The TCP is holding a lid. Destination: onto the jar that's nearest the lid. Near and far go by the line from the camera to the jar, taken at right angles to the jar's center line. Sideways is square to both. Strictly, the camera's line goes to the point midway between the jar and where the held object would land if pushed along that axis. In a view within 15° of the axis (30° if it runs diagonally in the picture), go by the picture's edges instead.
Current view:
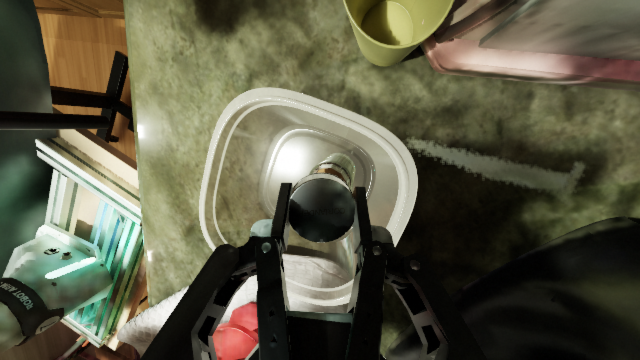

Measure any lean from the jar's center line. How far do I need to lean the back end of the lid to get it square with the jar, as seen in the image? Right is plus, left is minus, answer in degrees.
-10°
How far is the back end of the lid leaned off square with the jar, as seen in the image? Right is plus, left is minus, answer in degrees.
10°
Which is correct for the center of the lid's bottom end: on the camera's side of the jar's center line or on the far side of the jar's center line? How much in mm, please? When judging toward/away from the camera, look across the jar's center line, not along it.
far side, 1 mm
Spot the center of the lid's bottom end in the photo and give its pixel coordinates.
(321, 203)
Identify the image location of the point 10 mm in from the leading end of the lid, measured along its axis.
(321, 209)
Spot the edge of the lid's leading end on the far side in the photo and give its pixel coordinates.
(306, 230)
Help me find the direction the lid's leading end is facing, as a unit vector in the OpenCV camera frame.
[0.00, -0.24, 0.97]
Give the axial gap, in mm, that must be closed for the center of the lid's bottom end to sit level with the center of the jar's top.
Can't tell exactly from this far: about 30 to 49 mm. A closer look would settle it.
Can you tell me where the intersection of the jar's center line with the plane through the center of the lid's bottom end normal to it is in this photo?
(318, 200)
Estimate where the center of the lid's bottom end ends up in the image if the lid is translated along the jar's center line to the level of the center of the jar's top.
(328, 190)
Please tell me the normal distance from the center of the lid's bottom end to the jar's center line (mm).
3 mm
